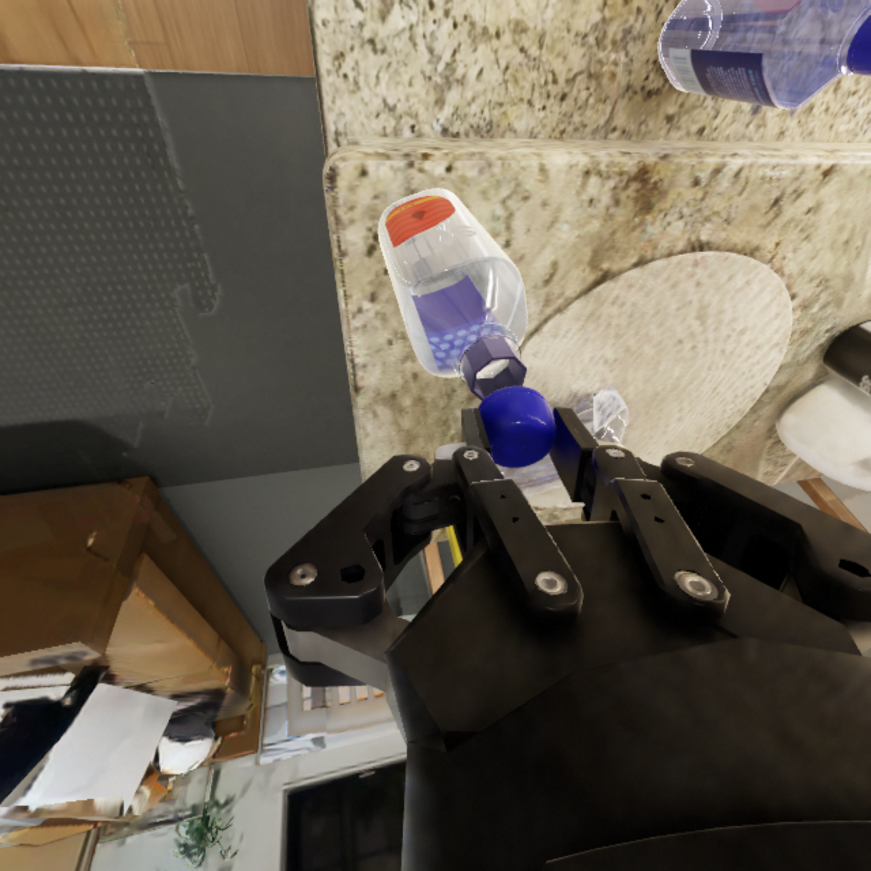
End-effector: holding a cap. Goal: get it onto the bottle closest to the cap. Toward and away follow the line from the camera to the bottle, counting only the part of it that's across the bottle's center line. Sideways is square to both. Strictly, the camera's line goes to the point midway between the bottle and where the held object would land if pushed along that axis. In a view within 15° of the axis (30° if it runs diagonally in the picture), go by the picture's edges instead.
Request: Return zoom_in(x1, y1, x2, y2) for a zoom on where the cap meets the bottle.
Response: zoom_in(440, 270, 600, 430)
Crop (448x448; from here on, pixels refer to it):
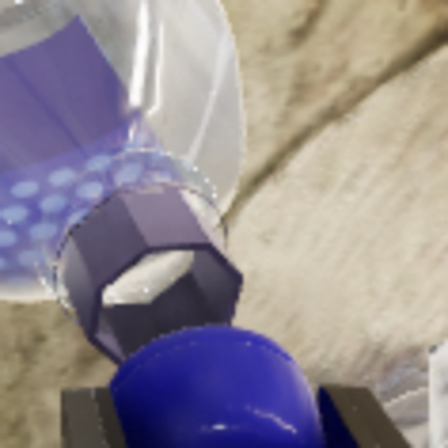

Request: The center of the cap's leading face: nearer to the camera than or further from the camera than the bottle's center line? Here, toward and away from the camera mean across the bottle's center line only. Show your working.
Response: Leading end at [201, 400], bottle at [165, 309]
Gap along the axis ≈ 16.4 mm
Pushed straight on, it lands at [167, 335]
Its miss has a component of 23.1 px further from the camera
Scale that way ≈ 4.51 px/mm
Offset = 23.1 / 4.51 = 5.1 mm
Answer: Further

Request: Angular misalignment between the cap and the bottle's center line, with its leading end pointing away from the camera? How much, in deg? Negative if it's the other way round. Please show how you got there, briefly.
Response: Leading end at [201, 400]
10 mm back along its center line: [210, 445]
If it were straight, that would be at [224, 444]
The difference has a component of 4.0 px nearer to the camera
At about 4.4 px/mm, that's 4.0 / 4.4 = 0.9 mm
Its rear end leans asin(0.9 / 10) = 5° that way, so its leading end points further from the camera
Answer: 5

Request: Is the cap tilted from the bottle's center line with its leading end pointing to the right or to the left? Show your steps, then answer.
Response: Leading end at [201, 400]
10 mm back along its center line: [210, 445]
If it were straight, that would be at [224, 444]
The difference has a component of 12.1 px to the left
At about 6.89 px/mm, that's 12.1 / 6.89 = 1.8 mm
Its rear end leans asin(1.8 / 10) = 10° that way, so its leading end points to the right
Answer: Right

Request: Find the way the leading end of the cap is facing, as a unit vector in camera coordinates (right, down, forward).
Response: [-0.01, -0.71, 0.71]

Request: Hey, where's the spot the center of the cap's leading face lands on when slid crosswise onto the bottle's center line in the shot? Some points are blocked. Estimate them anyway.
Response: [199, 375]
